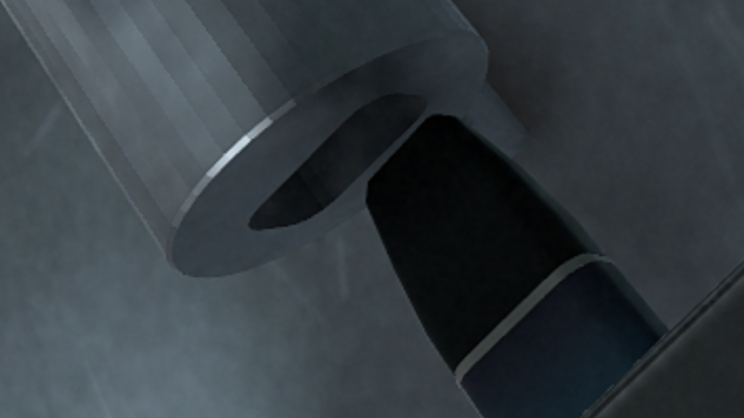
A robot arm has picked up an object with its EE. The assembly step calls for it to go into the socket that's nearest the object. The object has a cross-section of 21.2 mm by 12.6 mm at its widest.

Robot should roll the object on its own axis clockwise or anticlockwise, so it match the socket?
anticlockwise

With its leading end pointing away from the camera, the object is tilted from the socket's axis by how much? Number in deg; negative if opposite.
+12.9

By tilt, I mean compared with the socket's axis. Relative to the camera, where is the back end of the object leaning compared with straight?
Toward the camera

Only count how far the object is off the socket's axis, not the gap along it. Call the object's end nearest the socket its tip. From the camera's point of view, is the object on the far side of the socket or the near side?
The far side

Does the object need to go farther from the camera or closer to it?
Closer to the camera, by 3.8 mm.

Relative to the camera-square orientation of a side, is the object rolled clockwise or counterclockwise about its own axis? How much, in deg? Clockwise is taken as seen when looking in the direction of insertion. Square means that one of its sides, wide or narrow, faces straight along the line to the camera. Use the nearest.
counterclockwise, 18.9°

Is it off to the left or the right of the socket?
right

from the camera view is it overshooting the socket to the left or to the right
to the right

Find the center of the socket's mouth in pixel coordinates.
(339, 163)

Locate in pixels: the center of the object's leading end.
(407, 152)

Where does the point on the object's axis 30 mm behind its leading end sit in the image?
(550, 341)

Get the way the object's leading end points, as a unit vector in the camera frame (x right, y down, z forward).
[-0.55, -0.68, 0.49]

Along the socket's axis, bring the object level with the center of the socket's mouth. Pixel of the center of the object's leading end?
(394, 135)

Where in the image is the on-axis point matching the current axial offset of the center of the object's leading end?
(352, 181)

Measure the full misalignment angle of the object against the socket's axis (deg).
12.9°
